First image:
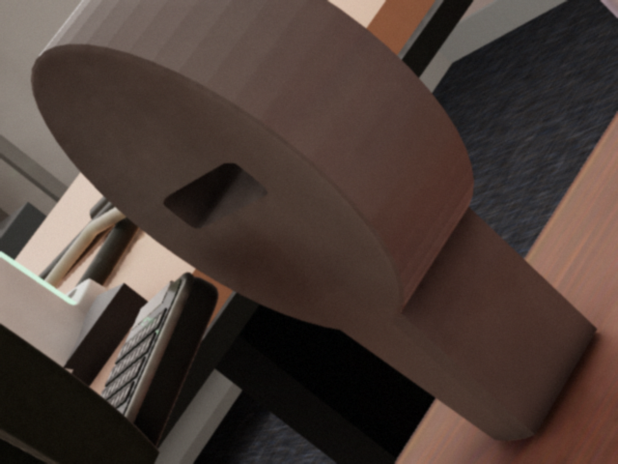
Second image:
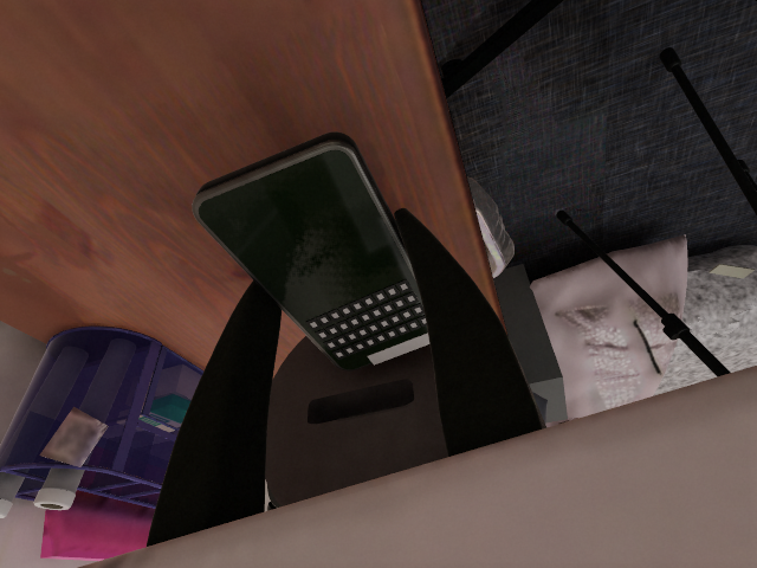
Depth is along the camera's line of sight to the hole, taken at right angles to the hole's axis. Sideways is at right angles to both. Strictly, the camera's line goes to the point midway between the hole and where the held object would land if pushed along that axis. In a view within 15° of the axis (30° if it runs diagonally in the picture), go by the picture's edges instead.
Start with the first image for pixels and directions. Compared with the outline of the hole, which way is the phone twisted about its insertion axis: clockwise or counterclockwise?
It's twisted counterclockwise.
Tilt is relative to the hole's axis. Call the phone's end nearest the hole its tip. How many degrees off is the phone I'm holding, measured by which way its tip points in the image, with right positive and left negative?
-11°
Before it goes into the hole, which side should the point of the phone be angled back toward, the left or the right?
It should be angled back toward the right.
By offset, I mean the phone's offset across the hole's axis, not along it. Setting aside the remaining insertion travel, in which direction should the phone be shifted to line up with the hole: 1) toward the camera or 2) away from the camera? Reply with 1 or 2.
1
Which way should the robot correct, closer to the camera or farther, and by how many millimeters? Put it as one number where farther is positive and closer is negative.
-30.0 mm
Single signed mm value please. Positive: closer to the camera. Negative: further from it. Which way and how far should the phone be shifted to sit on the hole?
30.0
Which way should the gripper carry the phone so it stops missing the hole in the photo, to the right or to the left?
It should carry it to the left.
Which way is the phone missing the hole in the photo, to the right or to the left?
It's missing it to the right.
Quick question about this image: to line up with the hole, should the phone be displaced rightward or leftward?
It should be displaced leftward.
